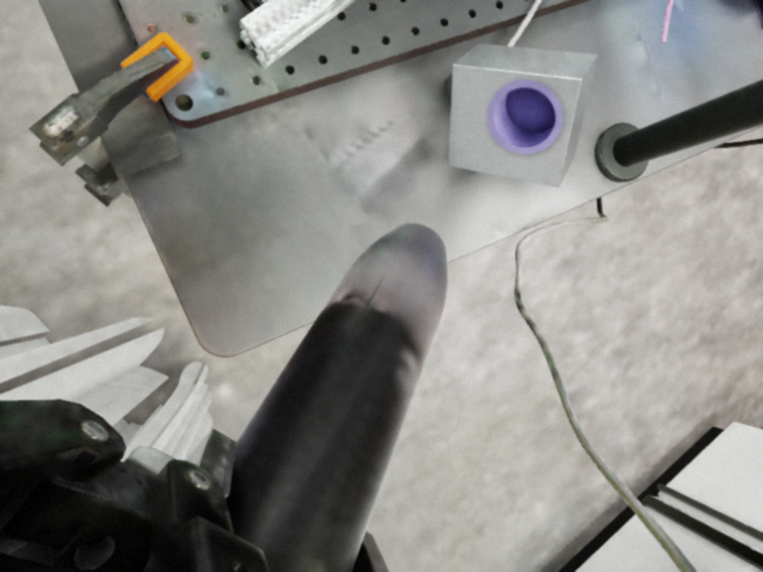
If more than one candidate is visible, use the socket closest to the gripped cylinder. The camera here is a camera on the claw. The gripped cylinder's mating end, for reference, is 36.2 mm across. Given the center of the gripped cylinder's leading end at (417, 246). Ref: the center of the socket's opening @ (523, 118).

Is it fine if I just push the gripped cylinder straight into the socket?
Not yet. Swing the gripped cylinder's back end 9.4° left and 2.9° toward the bottom of the picture, pivoting on its leading end. Shift the gripped cylinder 2.8 mm right and 0.9 mm toward the bottom of the picture. Then slide it straight in.
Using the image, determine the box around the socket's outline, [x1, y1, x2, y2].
[494, 87, 555, 147]
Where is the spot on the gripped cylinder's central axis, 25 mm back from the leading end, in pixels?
(399, 282)
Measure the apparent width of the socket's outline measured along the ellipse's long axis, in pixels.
61
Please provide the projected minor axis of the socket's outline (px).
60
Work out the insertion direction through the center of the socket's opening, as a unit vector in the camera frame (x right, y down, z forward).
[0.48, -0.60, 0.64]
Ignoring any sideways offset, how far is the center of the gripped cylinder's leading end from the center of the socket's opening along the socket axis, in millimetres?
146.2 mm
